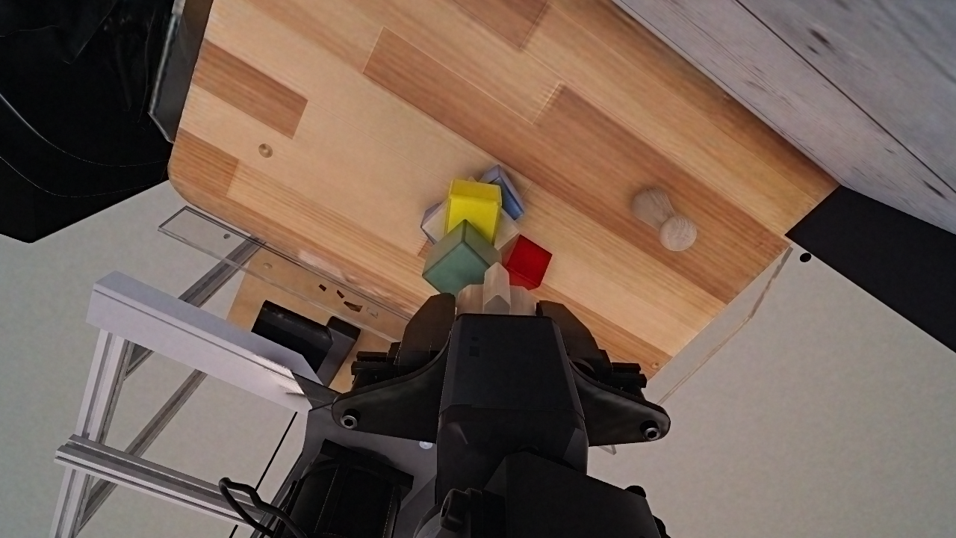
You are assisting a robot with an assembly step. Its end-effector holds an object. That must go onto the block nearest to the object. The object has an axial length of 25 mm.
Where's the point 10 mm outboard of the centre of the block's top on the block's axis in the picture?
[461, 289]
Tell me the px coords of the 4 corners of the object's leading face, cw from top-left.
[456, 293], [497, 260], [534, 295], [493, 325]
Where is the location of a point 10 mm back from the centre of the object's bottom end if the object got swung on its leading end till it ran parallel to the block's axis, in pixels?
[495, 306]
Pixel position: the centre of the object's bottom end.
[495, 294]
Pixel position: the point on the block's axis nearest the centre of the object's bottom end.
[460, 300]
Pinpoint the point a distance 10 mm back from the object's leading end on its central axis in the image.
[495, 307]
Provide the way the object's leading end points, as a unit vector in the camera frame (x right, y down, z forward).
[0.03, -0.51, 0.86]
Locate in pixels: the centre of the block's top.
[462, 279]
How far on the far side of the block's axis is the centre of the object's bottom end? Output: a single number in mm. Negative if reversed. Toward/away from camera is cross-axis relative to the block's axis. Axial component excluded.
-3.7
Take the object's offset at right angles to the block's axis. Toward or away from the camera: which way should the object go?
Away from the camera
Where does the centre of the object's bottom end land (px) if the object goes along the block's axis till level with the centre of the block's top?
[494, 273]
